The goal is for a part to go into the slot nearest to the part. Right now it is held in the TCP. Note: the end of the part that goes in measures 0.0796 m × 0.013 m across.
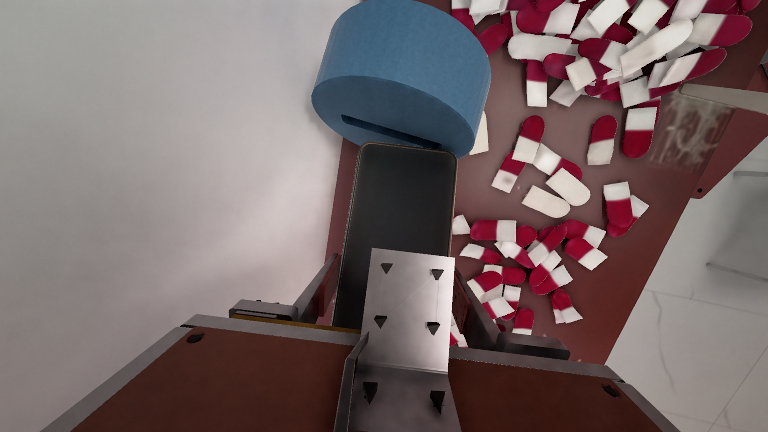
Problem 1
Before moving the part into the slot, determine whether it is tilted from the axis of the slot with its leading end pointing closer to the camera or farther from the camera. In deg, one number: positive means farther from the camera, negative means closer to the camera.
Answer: 7

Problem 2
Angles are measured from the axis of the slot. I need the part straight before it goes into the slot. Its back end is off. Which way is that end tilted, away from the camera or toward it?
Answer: Toward the camera.

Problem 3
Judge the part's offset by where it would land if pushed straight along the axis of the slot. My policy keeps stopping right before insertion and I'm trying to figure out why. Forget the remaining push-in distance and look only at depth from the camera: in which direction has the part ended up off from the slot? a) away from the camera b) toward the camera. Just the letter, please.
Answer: a

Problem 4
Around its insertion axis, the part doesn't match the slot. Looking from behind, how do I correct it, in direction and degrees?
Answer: Clockwise by 4°

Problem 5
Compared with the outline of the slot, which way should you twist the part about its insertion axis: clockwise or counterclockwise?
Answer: Twist it clockwise.

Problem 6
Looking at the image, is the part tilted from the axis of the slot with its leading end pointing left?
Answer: yes

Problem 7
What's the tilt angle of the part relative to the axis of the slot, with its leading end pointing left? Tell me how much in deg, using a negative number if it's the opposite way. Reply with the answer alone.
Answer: 8

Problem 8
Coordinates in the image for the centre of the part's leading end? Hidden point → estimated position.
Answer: (408, 148)

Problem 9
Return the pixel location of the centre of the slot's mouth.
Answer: (391, 133)

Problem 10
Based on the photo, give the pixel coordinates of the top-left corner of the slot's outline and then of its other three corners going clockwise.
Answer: (340, 113), (442, 144), (437, 150), (343, 122)

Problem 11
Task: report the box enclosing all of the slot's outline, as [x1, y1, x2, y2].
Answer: [340, 113, 442, 150]

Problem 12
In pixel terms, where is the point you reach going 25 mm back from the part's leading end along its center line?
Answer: (405, 177)

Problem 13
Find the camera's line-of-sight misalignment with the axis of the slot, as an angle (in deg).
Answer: 68

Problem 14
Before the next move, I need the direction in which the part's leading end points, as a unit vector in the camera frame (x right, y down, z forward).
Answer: [0.13, -0.98, 0.16]

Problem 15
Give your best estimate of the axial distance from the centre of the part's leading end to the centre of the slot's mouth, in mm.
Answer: 7

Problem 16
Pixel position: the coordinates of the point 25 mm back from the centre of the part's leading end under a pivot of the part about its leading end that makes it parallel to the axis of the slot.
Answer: (400, 177)

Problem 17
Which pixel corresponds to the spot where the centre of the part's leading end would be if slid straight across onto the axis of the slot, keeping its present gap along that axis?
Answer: (389, 140)

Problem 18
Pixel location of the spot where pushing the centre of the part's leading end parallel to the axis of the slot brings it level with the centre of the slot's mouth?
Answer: (410, 140)
